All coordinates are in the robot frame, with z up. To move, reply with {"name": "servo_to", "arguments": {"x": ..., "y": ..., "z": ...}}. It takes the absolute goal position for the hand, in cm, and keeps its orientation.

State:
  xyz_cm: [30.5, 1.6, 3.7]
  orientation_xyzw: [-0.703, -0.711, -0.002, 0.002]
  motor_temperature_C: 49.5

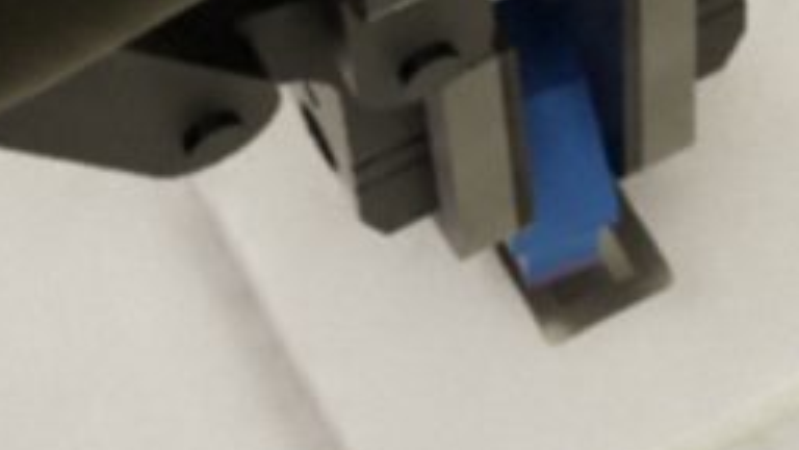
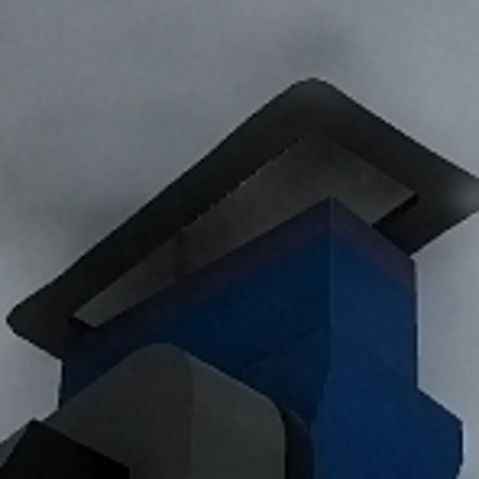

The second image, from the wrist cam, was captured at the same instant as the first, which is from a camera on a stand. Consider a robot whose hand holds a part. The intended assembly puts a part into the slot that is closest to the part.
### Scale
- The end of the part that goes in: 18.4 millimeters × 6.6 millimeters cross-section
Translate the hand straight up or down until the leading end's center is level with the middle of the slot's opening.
{"name": "servo_to", "arguments": {"x": 30.5, "y": 1.6, "z": 3.6}}
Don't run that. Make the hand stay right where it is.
{"name": "servo_to", "arguments": {"x": 30.5, "y": 1.6, "z": 3.7}}
